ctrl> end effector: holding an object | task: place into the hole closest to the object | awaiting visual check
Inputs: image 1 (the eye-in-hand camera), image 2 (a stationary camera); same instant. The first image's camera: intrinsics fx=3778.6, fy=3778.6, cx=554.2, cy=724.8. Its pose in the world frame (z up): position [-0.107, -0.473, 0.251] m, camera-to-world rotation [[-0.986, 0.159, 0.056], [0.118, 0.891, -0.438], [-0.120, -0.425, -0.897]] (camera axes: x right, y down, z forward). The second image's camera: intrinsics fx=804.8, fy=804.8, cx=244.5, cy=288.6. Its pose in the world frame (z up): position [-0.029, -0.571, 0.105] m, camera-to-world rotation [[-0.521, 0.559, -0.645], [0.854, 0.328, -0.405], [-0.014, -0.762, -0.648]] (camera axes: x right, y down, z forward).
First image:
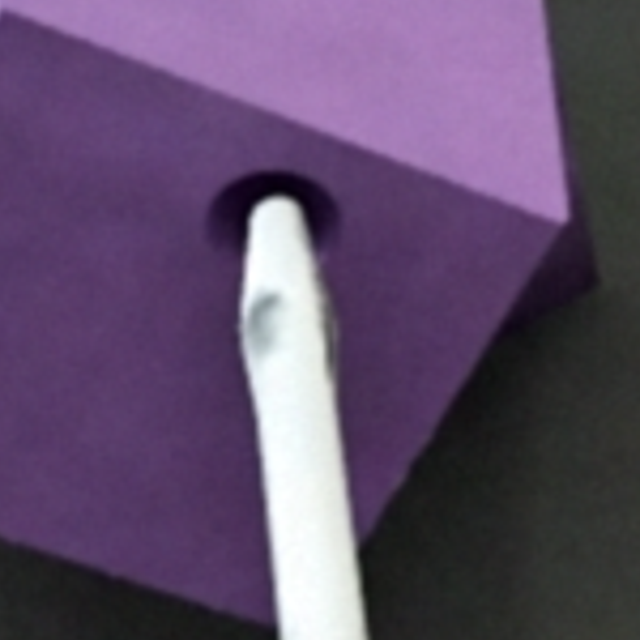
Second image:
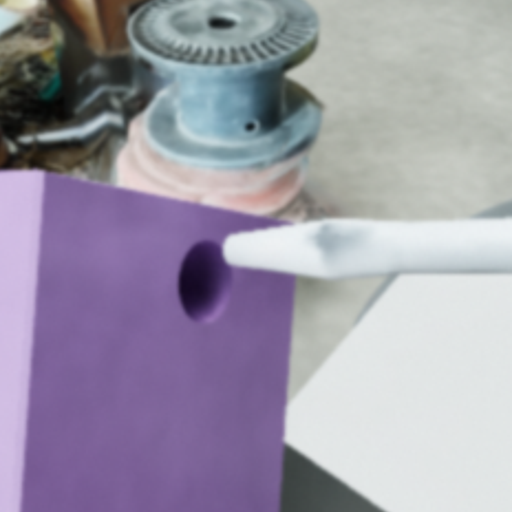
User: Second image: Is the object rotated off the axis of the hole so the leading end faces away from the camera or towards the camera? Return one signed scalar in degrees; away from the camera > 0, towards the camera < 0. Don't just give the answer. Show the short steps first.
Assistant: If it were straight, the object would be seen about 52° from end-on
It's seen about 54° from end-on
Its back end leans 54 - 52 = 2° away from the camera, so its leading end points towards the camera
Final answer: -2

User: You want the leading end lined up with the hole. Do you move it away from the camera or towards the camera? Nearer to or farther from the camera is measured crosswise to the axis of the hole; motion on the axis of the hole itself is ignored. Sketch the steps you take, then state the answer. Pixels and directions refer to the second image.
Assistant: The second image: leading end at (232, 250), hole at (206, 282)
The first image: leading end at (277, 219), hole at (273, 225)
Let g be the gap along the axis, d the offset away from the second image's camera, and s the offset downward in the second image
s ≈ -3.3 mm
In the second image it looks 2.3 mm out along the axis: 0.77 g + 0.64 d + 0.02 s = 2.3
In the first image it looks 0.3 mm across the axis (right is positive): 0.91 d - 0.41 s = 0.3
Solving: g = 4.0 mm, d = -1.2 mm
Final answer: Away

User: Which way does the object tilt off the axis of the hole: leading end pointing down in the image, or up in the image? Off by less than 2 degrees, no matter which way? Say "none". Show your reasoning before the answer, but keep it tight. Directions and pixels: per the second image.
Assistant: Leading end at (232, 250)
20 mm back along its center line: (423, 244)
If it were straight, that would be at (420, 256)
The difference has a component of 12.0 px up in the image
At about 11.89 px/mm, that's 12.0 / 11.89 = 1.0 mm
Its back end leans asin(1.0 / 20) = 3° that way, so its leading end points down in the image
Final answer: Down

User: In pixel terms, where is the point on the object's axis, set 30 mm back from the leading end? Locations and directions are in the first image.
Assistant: (313, 525)

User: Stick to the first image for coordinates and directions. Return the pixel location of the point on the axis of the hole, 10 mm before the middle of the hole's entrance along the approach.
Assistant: (276, 323)

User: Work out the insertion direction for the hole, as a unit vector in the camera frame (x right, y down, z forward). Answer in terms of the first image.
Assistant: [-0.07, -0.70, 0.71]

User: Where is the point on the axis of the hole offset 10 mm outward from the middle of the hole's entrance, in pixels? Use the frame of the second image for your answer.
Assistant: (287, 287)

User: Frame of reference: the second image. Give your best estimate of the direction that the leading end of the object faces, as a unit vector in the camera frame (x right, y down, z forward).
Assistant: [-0.82, 0.00, 0.57]

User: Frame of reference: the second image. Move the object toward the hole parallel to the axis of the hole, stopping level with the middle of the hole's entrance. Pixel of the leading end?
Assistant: (200, 249)

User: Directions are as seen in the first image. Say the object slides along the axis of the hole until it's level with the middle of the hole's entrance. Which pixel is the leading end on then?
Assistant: (276, 179)
